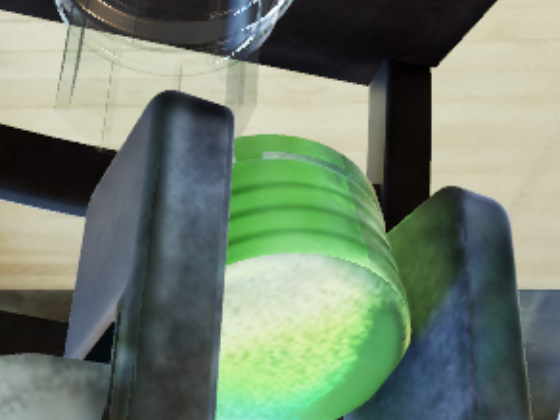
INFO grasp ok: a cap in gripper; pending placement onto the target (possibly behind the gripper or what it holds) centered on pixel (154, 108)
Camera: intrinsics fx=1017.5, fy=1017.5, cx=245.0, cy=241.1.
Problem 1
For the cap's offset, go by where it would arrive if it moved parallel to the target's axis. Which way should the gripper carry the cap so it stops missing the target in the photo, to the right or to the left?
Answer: It should carry it to the left.

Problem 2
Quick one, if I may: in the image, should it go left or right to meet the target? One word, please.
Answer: left

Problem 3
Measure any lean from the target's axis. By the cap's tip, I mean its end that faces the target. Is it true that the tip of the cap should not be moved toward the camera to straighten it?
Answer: No

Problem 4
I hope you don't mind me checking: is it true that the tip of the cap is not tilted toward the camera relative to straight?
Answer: Yes

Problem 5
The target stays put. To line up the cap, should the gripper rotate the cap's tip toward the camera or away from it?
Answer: Rotate the tip 18° toward the camera.

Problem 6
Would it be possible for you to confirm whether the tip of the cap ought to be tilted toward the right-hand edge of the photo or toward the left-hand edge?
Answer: It ought to be tilted toward the right-hand edge.

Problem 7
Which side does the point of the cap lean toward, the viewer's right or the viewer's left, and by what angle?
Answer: The viewer's left, 7°

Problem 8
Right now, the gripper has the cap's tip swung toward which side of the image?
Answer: Left

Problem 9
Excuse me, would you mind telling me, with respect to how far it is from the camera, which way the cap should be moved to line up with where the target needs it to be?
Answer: Nearer the camera

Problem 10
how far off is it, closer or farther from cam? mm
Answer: farther, 9.4 mm
